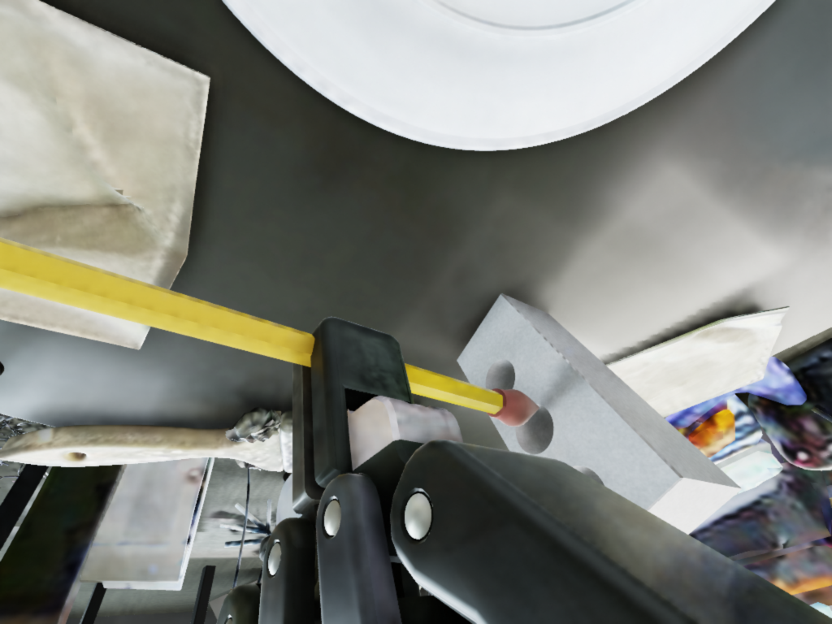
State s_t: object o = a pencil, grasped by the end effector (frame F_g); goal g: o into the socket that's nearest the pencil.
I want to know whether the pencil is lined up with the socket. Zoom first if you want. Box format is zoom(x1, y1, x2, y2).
zoom(400, 320, 570, 490)
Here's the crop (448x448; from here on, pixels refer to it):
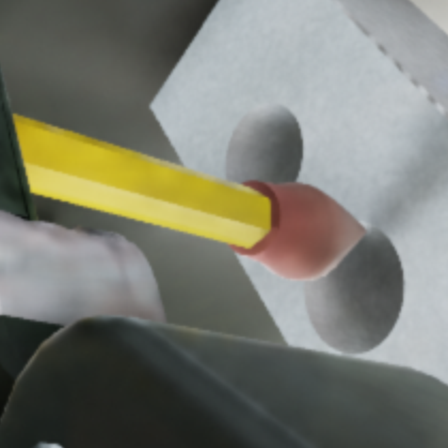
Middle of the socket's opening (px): [351, 285]
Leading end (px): [347, 245]
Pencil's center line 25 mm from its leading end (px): [231, 212]
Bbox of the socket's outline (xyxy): [304, 220, 404, 354]
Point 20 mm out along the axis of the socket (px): [243, 261]
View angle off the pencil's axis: 34°
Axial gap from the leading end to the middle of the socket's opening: 2.2 mm
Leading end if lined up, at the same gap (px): [340, 283]
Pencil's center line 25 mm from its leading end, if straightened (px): [209, 210]
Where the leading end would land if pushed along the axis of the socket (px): [358, 248]
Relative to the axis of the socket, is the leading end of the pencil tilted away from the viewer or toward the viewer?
Away
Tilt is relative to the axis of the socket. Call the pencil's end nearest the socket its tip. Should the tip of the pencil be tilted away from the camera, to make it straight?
No
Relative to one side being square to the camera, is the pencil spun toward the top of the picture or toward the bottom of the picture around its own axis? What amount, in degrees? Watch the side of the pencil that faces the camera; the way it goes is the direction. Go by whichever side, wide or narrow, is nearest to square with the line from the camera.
33° down
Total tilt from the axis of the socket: 9°
